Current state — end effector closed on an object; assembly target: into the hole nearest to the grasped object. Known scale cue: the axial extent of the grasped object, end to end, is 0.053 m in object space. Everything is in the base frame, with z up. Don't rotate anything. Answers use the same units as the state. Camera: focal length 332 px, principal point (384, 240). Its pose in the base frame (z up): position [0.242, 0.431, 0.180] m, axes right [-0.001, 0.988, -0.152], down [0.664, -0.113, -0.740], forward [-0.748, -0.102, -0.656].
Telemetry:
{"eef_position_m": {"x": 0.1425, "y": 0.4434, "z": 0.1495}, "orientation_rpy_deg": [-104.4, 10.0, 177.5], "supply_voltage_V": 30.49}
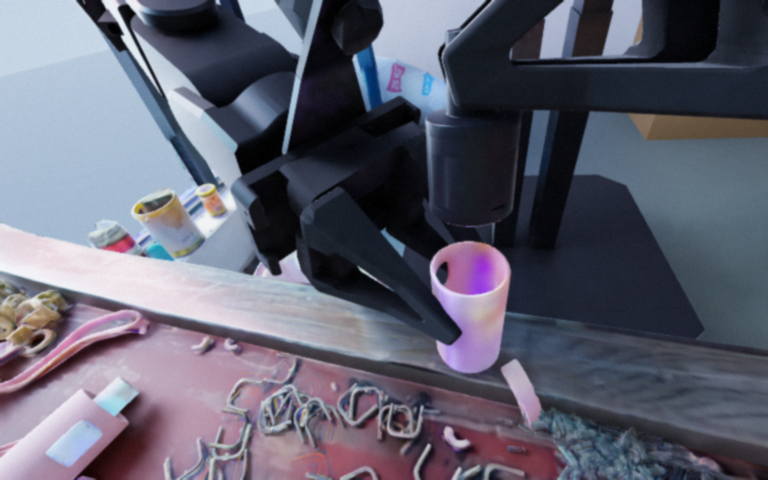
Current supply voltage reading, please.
30.49 V

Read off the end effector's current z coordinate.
0.1495 m
